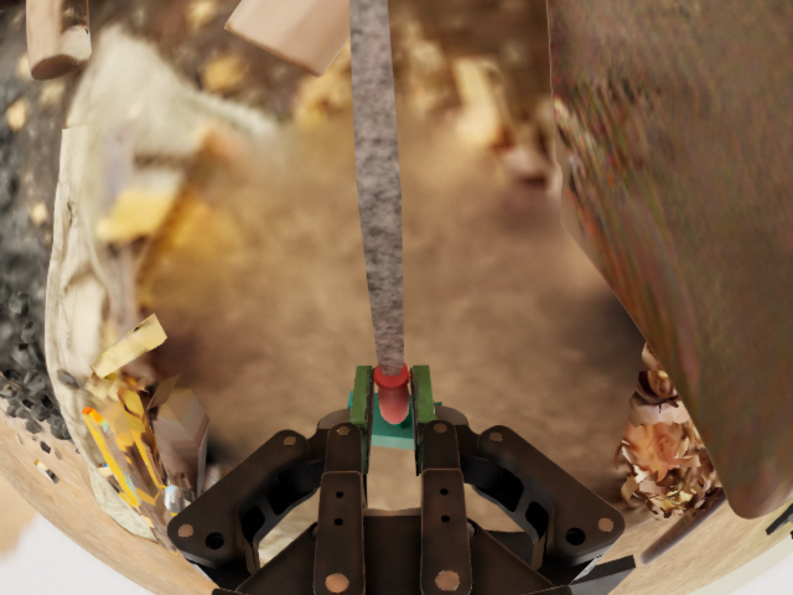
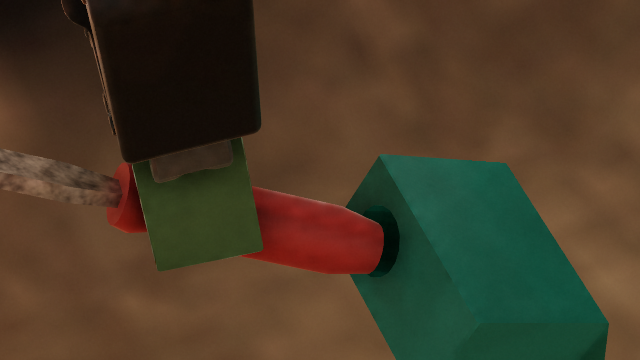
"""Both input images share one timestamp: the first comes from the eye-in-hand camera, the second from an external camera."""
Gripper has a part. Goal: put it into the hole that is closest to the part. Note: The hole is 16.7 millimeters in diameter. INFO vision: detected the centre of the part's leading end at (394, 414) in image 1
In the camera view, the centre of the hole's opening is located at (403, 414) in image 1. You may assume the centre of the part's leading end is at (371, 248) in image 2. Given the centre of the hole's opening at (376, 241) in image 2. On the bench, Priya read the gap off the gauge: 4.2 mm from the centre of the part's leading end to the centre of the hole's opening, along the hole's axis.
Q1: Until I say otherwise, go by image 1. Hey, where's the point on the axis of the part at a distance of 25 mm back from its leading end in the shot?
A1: (393, 400)

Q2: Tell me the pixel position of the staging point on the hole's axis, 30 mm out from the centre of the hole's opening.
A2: (387, 398)

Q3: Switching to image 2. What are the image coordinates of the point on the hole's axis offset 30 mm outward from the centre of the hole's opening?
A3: (271, 237)

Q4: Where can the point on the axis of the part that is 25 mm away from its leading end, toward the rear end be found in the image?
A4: (273, 227)

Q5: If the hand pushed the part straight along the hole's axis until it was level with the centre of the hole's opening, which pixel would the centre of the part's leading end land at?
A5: (386, 248)

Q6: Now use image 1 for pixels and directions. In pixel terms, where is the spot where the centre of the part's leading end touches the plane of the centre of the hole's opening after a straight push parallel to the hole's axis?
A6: (397, 416)

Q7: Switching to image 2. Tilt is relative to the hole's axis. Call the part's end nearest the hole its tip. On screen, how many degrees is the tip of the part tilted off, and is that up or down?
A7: 9°, down

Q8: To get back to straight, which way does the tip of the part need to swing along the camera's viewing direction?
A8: Away from the camera

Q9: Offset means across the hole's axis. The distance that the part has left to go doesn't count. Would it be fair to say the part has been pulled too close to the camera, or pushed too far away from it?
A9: pulled

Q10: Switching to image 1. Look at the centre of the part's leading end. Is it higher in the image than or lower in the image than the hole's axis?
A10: Lower

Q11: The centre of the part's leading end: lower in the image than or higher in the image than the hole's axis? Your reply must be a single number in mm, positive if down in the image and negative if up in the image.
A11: 0.8
